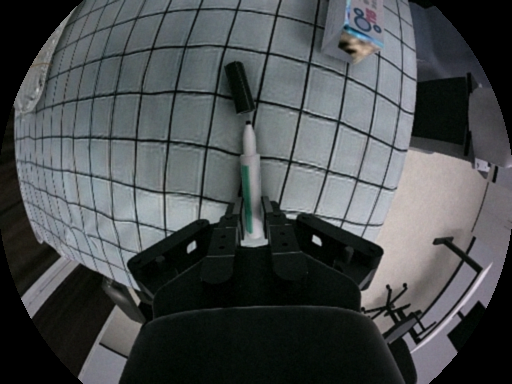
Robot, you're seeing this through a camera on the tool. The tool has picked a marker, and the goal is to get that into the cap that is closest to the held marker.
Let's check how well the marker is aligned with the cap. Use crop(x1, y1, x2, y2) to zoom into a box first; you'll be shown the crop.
crop(190, 80, 290, 180)
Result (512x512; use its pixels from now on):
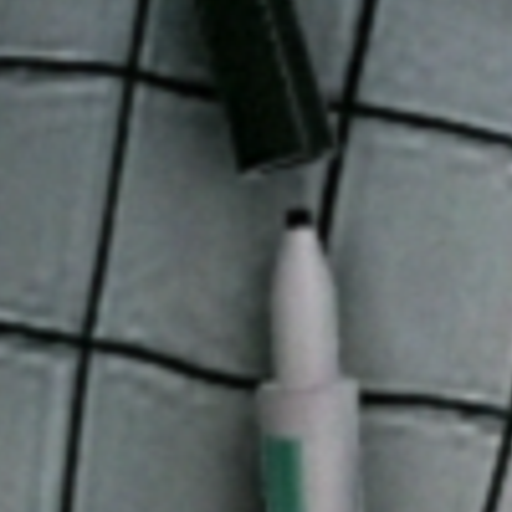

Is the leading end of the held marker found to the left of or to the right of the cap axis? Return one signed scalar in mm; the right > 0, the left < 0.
-1

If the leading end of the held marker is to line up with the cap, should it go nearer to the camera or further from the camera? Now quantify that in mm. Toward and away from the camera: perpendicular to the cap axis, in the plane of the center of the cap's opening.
Hard to tell from this view: somewhere between 11 mm nearer and 17 mm further. I'd look again from closer, or from another side.

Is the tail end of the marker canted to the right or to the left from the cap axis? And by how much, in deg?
12° left

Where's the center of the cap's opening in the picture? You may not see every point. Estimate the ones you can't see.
(289, 164)

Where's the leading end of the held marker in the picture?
(297, 208)

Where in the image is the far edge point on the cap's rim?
(290, 168)

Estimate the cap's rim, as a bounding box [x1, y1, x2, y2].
[257, 155, 322, 173]

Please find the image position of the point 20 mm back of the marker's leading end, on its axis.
(304, 336)

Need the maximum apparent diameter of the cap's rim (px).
68

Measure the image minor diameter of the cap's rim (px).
8

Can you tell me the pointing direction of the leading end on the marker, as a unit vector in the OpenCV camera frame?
[-0.05, -0.94, -0.34]

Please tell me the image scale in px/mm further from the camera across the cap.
0.8

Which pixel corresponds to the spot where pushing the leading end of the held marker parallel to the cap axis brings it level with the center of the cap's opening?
(286, 165)

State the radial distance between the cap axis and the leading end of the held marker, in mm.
1
